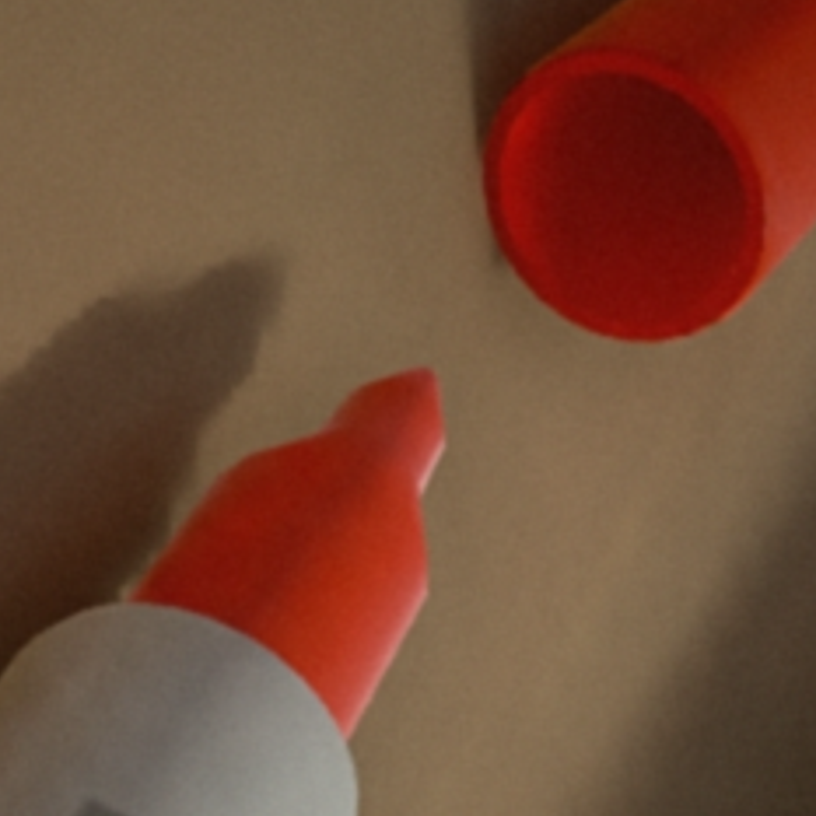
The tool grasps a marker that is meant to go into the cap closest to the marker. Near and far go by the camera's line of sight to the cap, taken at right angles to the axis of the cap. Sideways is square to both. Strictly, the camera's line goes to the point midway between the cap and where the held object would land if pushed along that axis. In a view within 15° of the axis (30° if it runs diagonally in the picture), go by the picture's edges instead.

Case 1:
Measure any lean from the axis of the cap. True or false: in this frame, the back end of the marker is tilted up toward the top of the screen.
False

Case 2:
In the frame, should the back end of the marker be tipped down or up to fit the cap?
up

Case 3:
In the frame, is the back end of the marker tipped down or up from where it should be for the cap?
down
